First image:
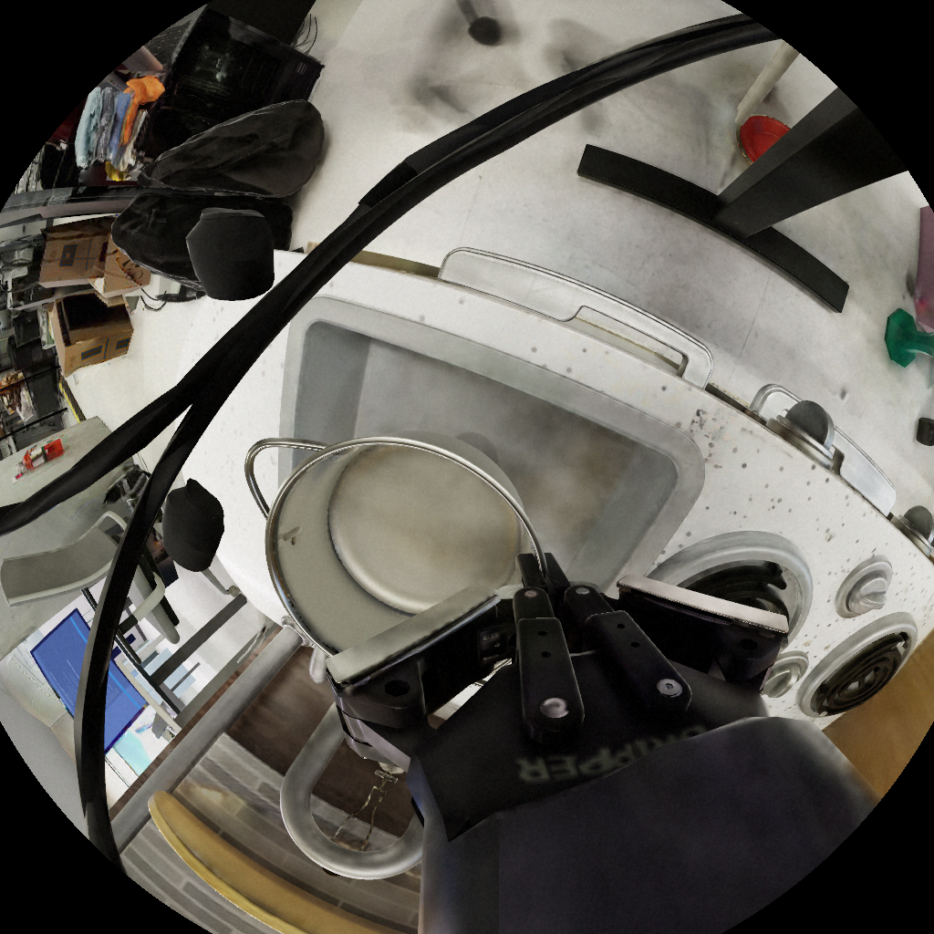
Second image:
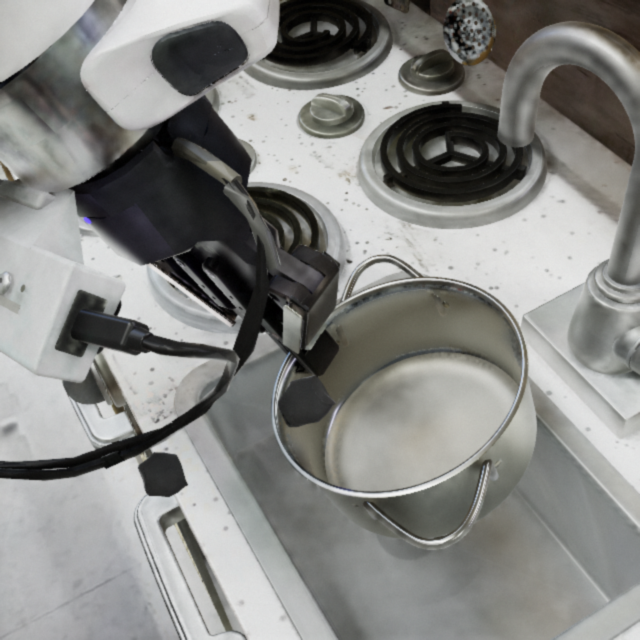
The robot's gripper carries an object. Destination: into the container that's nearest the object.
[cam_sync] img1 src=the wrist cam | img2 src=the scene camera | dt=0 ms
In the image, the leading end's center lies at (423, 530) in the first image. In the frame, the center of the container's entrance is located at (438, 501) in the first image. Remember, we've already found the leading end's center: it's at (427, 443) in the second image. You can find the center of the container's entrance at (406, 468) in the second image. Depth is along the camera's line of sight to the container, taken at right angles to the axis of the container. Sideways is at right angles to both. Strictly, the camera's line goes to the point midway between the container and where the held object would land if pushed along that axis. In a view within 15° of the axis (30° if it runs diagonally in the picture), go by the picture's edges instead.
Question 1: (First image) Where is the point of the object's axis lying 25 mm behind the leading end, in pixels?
(413, 550)
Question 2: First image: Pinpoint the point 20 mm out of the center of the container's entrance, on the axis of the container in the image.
(423, 518)
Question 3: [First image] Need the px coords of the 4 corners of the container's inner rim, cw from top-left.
(306, 315), (687, 467), (555, 651), (290, 517)
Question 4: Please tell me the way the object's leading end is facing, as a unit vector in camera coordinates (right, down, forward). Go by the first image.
[0.10, -0.24, 0.96]
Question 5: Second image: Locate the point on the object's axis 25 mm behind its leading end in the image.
(413, 418)
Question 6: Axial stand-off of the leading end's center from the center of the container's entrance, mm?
13.8 mm
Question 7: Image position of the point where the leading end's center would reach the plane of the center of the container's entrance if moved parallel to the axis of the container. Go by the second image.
(427, 457)
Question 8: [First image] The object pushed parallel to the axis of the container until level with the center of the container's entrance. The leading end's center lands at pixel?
(432, 518)
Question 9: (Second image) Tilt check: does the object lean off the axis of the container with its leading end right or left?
Right
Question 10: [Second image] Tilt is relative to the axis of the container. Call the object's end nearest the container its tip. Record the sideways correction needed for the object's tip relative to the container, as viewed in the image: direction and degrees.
Left, 16°
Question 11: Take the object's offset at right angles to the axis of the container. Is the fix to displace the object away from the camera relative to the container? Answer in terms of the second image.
No
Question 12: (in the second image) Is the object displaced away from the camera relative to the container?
Yes
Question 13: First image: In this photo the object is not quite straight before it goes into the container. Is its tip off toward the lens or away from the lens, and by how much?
Away from the lens, 16°
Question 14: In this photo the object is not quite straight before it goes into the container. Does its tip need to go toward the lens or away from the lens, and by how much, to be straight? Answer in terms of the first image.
Toward the lens, 16°
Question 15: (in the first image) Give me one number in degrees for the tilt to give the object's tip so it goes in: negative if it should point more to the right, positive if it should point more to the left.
-5°
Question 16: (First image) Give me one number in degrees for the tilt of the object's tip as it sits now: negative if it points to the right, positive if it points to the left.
+5°
